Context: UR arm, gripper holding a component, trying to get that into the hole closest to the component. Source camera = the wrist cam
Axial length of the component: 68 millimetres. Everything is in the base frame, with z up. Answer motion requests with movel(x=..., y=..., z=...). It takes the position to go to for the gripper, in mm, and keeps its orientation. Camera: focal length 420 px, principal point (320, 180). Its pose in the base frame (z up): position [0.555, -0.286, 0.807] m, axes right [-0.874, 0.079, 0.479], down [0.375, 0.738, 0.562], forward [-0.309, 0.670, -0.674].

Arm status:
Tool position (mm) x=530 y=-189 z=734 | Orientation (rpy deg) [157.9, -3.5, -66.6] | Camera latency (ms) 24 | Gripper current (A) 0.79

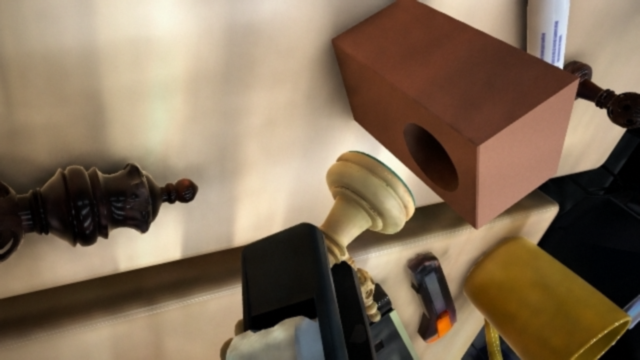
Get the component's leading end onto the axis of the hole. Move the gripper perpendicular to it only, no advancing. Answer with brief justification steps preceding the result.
Now at x=530 y=-189 z=734
Move by x=-3 y=14 z=-8
x: 530 - 3 = 527
y: -189 + 14 = -175
z: 734 - 8 = 726
So: movel(x=527, y=-175, z=726)
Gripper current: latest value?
0.79 A
